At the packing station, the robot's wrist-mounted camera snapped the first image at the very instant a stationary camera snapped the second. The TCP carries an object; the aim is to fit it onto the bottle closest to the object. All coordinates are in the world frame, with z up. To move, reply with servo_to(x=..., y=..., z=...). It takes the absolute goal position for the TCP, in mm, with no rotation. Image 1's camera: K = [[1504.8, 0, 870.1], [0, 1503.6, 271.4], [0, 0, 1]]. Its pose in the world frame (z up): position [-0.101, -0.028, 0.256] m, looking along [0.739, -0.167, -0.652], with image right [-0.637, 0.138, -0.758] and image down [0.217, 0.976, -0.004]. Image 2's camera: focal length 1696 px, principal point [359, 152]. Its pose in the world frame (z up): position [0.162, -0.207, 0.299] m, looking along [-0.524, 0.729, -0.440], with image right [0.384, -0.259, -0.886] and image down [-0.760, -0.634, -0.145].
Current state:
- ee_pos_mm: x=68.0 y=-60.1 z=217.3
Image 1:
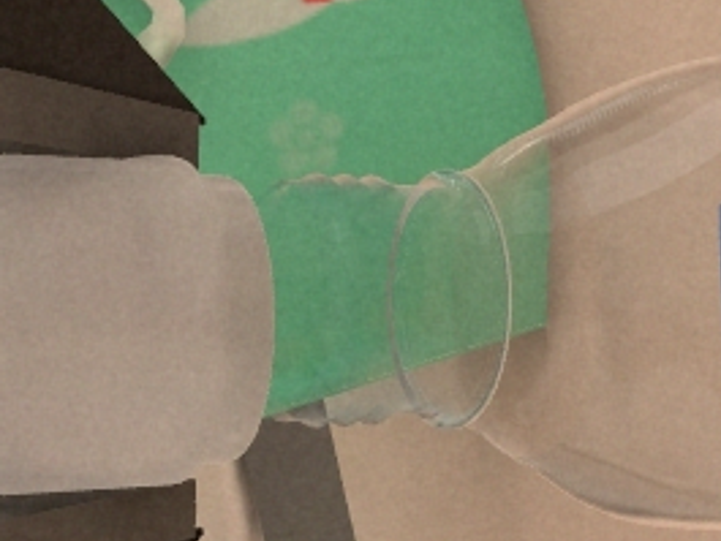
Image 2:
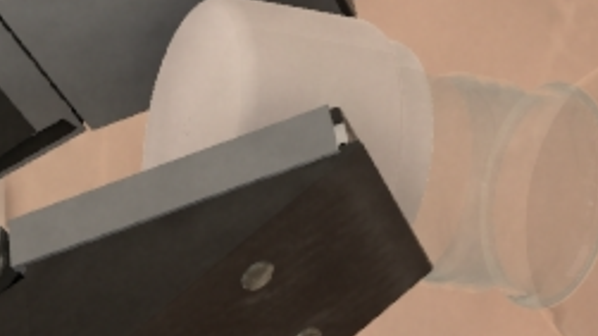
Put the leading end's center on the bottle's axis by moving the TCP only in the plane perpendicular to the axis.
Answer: servo_to(x=68.0, y=-62.0, z=217.3)

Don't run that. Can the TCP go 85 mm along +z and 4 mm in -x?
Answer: servo_to(x=64.0, y=-60.1, z=302.3)
